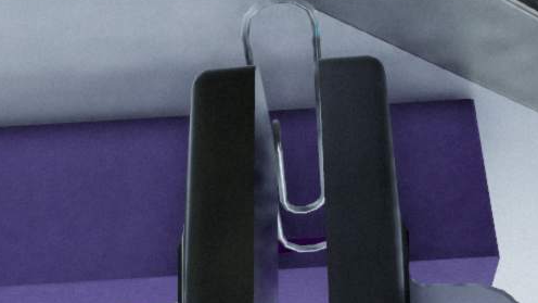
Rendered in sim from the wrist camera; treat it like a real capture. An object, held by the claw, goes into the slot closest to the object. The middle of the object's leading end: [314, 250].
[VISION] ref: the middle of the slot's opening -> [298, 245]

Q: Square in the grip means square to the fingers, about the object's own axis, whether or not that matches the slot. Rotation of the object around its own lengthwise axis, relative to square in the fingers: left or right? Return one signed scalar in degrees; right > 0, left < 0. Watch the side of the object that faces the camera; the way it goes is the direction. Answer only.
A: 8

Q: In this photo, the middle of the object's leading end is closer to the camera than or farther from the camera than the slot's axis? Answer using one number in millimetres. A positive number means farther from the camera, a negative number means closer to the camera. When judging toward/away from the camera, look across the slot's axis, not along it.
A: -1.6

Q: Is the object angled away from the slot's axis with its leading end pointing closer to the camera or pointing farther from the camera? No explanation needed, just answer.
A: Closer

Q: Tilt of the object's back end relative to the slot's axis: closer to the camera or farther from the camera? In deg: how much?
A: Farther, 11°

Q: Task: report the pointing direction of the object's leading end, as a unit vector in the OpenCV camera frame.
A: [0.04, 0.73, 0.68]

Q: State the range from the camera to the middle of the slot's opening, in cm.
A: 13.2 cm

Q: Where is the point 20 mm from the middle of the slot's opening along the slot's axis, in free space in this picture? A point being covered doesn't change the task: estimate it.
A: [288, 180]

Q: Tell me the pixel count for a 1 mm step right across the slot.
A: 6.9

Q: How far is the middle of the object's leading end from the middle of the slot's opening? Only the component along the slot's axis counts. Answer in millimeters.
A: 1.0 mm

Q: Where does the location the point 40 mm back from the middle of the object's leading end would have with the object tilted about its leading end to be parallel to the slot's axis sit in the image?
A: [294, 97]

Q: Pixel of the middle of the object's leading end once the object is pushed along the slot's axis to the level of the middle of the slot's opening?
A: [314, 253]

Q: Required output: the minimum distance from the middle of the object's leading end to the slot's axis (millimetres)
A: 2.7 mm

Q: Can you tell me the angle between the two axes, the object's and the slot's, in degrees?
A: 11°
